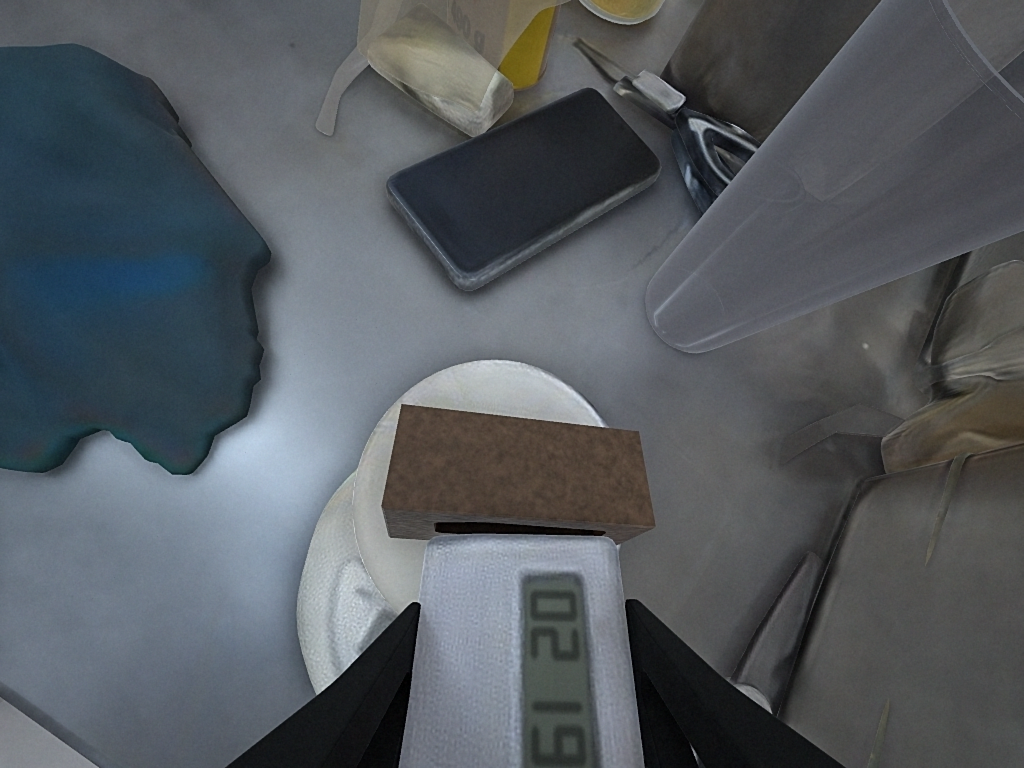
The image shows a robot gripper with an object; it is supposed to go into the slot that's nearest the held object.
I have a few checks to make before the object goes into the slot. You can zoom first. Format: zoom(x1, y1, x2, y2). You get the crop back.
zoom(320, 348, 740, 768)
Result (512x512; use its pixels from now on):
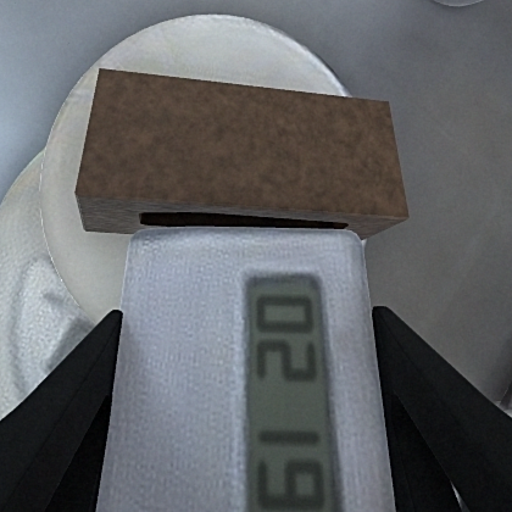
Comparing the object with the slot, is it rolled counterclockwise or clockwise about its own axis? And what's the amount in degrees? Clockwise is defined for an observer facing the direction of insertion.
counterclockwise, 12.2°
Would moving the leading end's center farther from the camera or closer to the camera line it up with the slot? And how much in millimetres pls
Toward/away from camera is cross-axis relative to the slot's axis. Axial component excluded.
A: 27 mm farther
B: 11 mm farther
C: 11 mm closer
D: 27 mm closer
B
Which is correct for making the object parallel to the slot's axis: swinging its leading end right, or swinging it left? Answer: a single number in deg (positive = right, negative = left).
0.1
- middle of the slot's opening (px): x=244, y=223
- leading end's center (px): x=246, y=232
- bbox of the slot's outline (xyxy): [139, 212, 346, 236]
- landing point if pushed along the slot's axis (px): x=246, y=213
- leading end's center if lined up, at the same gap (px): x=244, y=242
